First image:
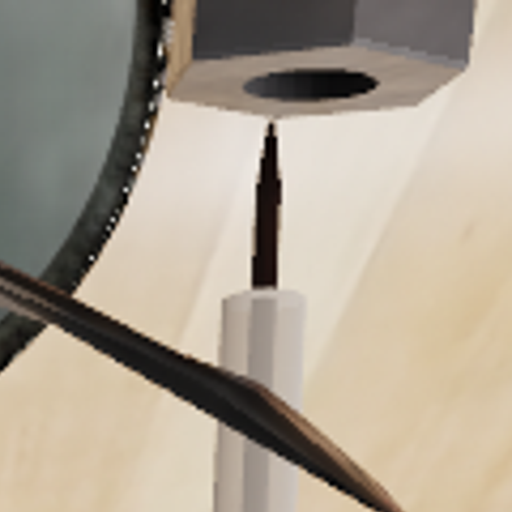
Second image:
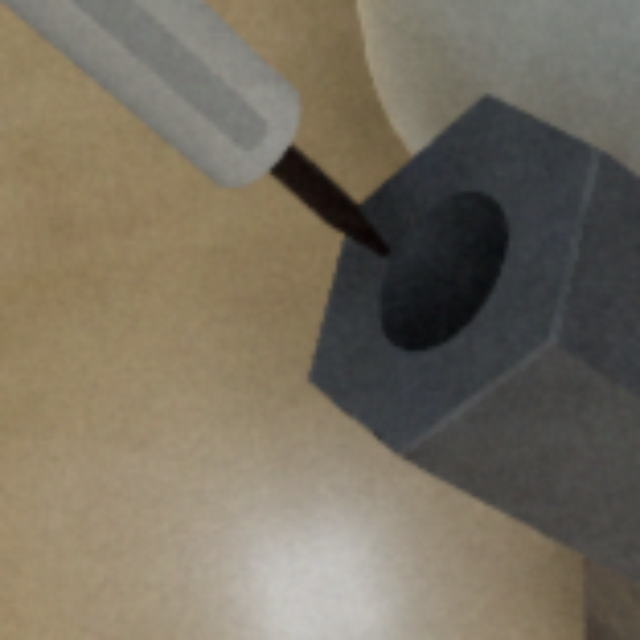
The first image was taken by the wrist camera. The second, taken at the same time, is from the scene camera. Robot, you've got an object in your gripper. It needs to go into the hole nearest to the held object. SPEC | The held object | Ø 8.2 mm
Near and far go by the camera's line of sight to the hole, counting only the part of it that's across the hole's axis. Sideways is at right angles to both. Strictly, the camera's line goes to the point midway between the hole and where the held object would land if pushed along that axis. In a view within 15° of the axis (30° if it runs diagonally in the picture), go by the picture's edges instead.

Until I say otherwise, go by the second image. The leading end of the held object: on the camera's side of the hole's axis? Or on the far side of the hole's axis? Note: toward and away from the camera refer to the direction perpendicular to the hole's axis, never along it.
far side

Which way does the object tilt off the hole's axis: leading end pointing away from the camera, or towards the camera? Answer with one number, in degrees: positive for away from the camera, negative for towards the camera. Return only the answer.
5.1

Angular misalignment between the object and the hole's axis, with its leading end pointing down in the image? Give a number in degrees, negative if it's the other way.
7.2

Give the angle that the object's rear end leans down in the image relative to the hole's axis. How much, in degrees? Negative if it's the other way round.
-7.2
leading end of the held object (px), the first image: [271, 121]
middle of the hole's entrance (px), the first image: [309, 85]
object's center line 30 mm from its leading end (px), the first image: [256, 451]
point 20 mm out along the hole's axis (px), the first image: [288, 319]
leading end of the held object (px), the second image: [385, 252]
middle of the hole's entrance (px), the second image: [441, 271]
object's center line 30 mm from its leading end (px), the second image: [117, 13]
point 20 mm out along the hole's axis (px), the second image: [242, 146]
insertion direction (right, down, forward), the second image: [0.76, 0.26, 0.60]
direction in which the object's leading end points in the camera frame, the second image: [0.65, 0.31, 0.69]
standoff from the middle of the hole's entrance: 3 mm
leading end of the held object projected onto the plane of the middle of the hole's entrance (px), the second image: [408, 266]
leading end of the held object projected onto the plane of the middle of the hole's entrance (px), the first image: [273, 91]

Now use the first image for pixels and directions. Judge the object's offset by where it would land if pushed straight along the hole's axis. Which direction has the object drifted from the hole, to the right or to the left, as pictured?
It has drifted to the left.

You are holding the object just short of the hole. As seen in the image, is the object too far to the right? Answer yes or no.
No
